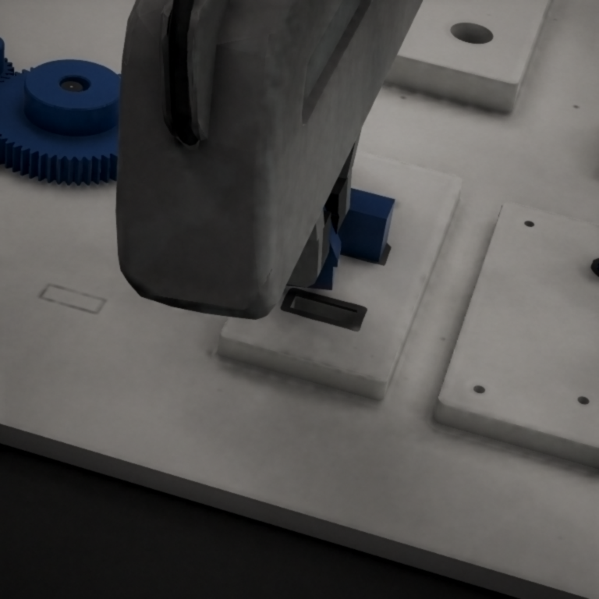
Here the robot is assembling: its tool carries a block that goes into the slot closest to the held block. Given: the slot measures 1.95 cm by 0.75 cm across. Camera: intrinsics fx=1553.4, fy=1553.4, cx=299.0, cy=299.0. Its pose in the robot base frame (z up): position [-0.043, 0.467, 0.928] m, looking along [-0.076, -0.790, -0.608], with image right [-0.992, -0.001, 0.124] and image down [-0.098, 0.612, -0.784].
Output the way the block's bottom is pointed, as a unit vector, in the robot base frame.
[-0.10, 0.00, -1.00]

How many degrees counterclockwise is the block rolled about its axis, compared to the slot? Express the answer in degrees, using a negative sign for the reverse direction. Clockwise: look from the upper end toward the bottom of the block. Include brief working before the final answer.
Across its bottom, its midline runs from (271, 277) to (333, 283)
Matched to the slot, that would run from (272, 274) to (332, 286)
So it's rolled about 9° counterclockwise
So: 9

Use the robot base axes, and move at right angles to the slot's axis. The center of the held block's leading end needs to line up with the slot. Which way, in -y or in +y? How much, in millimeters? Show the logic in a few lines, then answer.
Move right ≈ 7.7 mm, along [-0.99, 0.11, 0.00]
Move away from the camera ≈ -6.6 mm, along [-0.11, -0.99, 0.00]
y: 7.7 × 0.11 + -6.6 × -0.99 = 7.4 mm
So: +y, 7.4 mm

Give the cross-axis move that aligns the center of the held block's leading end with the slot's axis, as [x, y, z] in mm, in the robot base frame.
[-6.9, 7.4, 0.0]

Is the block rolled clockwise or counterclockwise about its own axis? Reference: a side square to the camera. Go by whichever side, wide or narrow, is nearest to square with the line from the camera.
clockwise

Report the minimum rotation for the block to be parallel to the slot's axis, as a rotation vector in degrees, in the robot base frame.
[0, -6, 0]

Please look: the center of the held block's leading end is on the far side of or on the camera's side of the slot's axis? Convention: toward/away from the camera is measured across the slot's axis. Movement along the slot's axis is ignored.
far side

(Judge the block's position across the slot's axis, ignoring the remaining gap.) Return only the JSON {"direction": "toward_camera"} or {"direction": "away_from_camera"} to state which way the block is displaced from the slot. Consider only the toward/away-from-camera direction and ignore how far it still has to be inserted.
{"direction": "away_from_camera"}

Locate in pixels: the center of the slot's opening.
(323, 308)

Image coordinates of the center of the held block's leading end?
(302, 280)

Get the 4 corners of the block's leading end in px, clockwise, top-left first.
(273, 271), (334, 277), (332, 290), (269, 284)

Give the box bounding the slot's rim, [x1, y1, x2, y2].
[289, 293, 358, 324]

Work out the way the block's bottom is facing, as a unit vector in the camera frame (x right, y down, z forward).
[-0.03, 0.79, 0.61]

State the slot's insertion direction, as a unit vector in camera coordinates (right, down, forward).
[-0.12, 0.78, 0.61]

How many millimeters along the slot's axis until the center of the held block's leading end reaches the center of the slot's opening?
4.1 mm

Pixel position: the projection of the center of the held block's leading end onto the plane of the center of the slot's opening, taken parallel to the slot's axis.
(300, 291)
